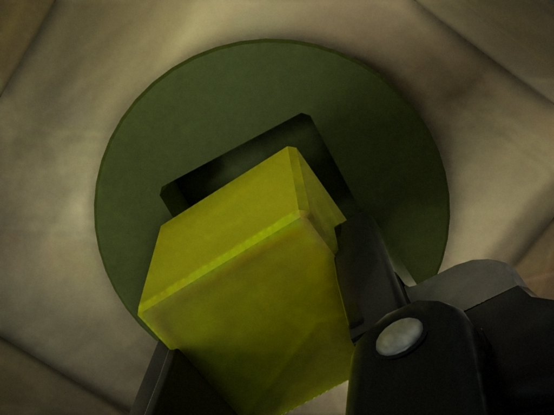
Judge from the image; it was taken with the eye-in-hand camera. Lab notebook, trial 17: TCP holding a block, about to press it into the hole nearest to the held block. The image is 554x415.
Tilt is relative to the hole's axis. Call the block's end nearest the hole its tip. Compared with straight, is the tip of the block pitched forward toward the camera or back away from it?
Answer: The tip is pitched forward toward the camera.
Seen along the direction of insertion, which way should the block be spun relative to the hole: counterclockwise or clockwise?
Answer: It should be spun clockwise.
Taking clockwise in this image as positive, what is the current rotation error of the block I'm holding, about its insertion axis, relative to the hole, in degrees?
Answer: -5°
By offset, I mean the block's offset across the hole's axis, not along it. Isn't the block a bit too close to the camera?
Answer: No
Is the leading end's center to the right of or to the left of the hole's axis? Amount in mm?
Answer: 0 mm
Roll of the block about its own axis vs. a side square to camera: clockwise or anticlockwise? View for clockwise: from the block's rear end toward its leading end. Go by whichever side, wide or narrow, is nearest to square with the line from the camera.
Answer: anticlockwise
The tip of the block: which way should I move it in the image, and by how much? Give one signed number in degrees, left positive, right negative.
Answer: -4°
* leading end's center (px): x=268, y=244
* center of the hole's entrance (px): x=271, y=223
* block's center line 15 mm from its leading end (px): x=271, y=287
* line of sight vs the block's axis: 29°
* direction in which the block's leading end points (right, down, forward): [-0.04, -0.43, 0.90]
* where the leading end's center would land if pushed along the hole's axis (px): x=269, y=230
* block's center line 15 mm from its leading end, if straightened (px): x=266, y=271
